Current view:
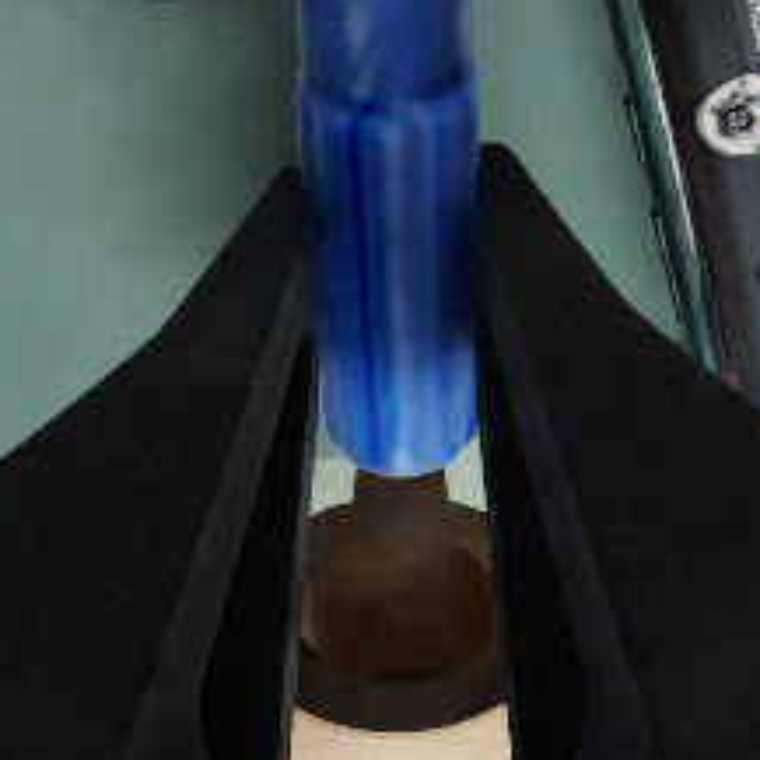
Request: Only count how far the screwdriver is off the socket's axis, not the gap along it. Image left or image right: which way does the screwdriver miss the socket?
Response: Image right

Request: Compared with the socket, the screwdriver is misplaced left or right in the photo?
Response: Right

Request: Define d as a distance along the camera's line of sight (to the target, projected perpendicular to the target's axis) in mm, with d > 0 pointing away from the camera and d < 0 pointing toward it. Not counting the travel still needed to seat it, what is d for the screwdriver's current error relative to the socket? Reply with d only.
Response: 15.6

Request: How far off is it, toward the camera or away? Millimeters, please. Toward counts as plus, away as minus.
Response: -15.6 mm

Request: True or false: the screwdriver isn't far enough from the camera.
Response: False

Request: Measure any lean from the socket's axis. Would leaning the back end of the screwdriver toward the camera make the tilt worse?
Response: Yes

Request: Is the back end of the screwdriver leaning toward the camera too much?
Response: Yes

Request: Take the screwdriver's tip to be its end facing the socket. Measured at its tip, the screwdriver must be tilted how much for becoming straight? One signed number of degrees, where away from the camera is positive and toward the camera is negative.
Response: -5°
